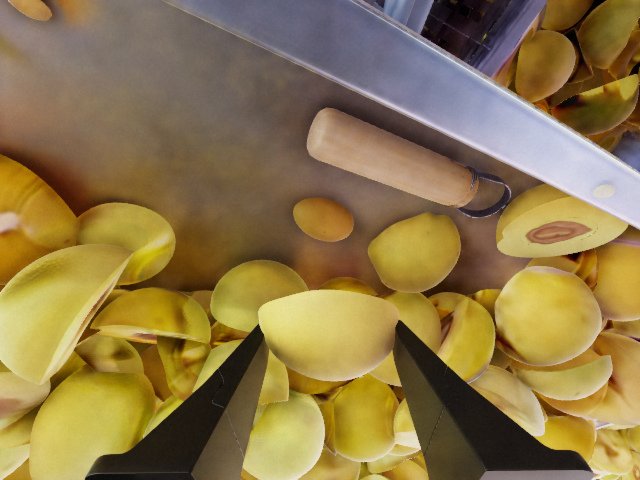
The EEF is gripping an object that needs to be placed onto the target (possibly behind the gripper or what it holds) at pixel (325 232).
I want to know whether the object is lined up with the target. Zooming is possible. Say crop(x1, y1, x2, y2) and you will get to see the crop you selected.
crop(230, 190, 450, 410)
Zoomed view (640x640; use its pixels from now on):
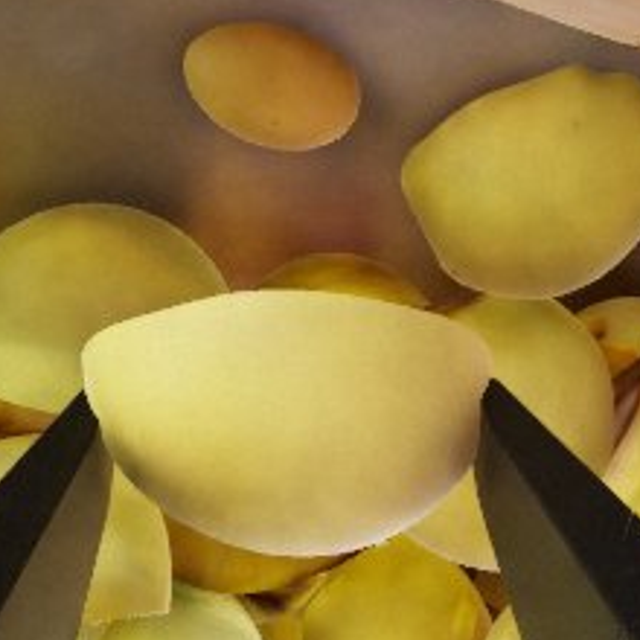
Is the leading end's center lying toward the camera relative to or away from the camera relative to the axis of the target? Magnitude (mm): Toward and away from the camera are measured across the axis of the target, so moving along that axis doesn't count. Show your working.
Leading end at (291, 364), target at (279, 124)
Gap along the axis ≈ 53.3 mm
Pushed straight on, it lands at (258, 141)
Its miss has a component of 13.6 px away from the camera
Scale that way ≈ 3.43 px/mm
Offset = 13.6 / 3.43 = 4.0 mm
Answer: Away, 4.0 mm
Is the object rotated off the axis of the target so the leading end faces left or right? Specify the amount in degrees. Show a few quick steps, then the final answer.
Leading end at (291, 364)
20 mm back along its center line: (298, 489)
If it were straight, that would be at (308, 479)
The difference has a component of 12.3 px left
At about 6.48 px/mm, that's 12.3 / 6.48 = 1.9 mm
Its tail end leans asin(1.9 / 20) = 5° that way, so its leading end points right
Answer: Right, 5°
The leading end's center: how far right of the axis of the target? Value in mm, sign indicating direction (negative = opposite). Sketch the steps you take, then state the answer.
Leading end at (291, 364), target at (279, 124)
Gap along the axis ≈ 53.3 mm
Pushed straight on, it lands at (258, 141)
Its miss has a component of 23.0 px left
Scale that way ≈ 4.84 px/mm
Offset = 23.0 / 4.84 = 4.8 mm
Answer: -4.8
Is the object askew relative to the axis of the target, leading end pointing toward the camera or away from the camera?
Toward
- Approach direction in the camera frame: [-0.11, -0.71, 0.70]
